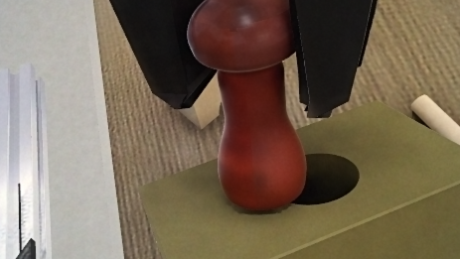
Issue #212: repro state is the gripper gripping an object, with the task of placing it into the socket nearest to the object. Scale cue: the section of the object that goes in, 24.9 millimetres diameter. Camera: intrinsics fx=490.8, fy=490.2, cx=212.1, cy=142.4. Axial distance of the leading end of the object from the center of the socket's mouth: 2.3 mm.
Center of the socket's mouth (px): [313, 177]
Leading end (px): [263, 184]
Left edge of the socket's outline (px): [268, 184]
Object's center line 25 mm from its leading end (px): [254, 110]
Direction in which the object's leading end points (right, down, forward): [0.15, 0.83, 0.54]
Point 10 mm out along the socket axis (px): [308, 148]
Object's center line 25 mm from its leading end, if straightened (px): [248, 108]
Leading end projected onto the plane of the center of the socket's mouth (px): [265, 190]
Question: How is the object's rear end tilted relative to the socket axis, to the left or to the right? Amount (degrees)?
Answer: Right, 4°
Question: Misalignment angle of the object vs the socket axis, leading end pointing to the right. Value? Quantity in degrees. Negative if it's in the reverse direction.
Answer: -4
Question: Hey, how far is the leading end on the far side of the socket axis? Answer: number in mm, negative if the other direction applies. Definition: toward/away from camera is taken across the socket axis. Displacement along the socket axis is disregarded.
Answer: -3.0
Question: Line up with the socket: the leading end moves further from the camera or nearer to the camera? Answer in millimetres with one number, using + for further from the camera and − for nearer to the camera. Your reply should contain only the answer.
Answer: 3.0
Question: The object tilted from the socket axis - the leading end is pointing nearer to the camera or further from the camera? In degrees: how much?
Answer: Further, 4°
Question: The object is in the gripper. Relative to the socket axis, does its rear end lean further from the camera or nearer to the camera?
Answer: Nearer
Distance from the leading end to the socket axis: 14.7 mm
